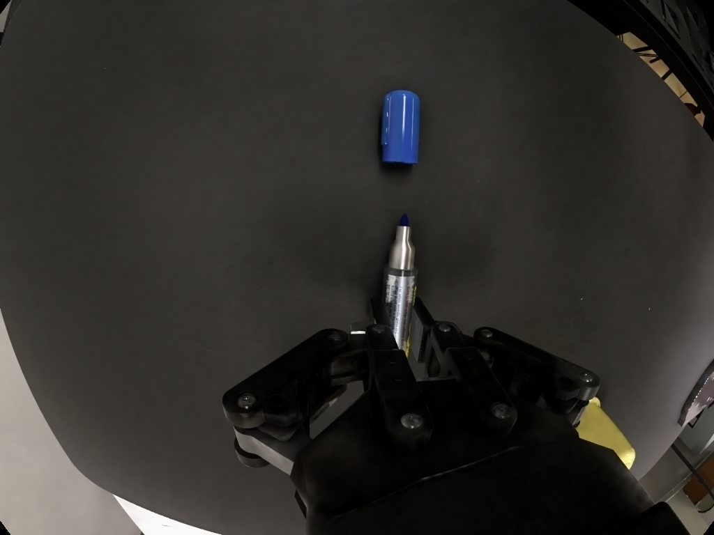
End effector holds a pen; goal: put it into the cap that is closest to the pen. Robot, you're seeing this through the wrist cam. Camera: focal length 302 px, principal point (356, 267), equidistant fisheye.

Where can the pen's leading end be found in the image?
(404, 213)
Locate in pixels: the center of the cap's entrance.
(399, 162)
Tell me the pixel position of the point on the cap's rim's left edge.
(386, 161)
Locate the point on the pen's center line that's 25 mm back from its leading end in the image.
(401, 261)
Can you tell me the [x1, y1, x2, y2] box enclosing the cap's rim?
[386, 161, 412, 163]
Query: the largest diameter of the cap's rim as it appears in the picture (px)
26
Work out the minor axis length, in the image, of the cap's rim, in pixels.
1
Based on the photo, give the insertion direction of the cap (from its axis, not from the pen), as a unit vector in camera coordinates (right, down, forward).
[0.04, -0.95, -0.32]
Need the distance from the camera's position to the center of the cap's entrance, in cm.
15.4 cm
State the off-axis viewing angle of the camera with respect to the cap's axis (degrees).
89
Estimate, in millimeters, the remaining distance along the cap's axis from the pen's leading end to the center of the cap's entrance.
25 mm
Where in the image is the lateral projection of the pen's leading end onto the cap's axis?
(396, 212)
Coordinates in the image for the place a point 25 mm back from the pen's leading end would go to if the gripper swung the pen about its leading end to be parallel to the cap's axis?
(401, 260)
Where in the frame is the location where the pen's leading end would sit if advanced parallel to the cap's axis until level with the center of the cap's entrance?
(408, 163)
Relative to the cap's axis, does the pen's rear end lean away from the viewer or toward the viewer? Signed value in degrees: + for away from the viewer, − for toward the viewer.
-6
